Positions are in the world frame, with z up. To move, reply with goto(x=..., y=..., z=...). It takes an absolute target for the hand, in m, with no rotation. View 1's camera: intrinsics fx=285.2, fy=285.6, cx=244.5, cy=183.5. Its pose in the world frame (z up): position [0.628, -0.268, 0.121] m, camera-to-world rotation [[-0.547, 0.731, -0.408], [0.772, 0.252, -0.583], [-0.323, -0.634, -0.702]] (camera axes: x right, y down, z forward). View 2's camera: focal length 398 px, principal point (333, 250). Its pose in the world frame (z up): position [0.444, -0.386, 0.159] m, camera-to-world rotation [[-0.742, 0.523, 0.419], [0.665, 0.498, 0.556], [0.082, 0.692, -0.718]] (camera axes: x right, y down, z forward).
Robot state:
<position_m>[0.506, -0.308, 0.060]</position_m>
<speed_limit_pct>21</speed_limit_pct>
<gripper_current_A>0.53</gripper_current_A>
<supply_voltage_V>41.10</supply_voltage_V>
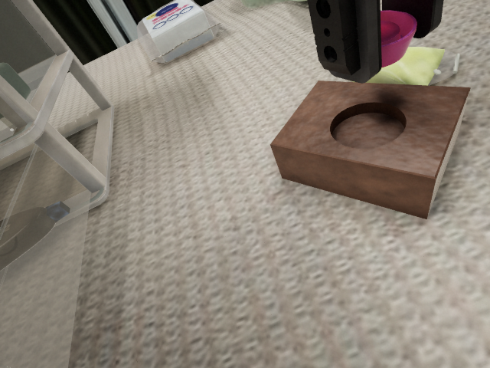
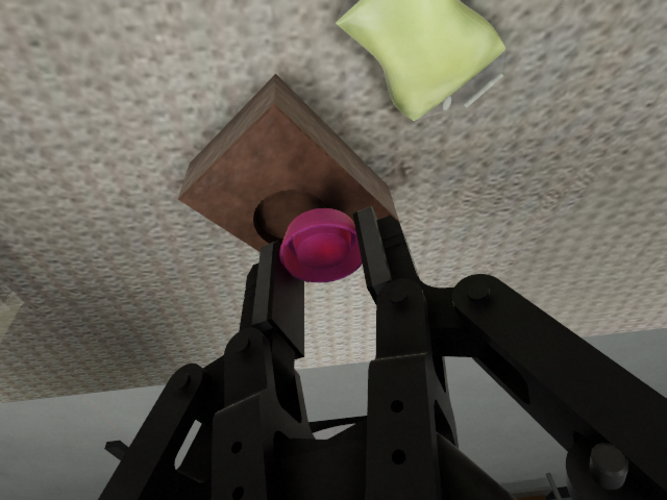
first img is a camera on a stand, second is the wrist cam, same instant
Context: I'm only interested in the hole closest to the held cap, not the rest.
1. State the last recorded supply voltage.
41.10 V

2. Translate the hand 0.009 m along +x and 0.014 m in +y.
goto(x=0.515, y=-0.294, z=0.060)

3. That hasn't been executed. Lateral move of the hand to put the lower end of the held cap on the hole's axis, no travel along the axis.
goto(x=0.524, y=-0.305, z=0.060)
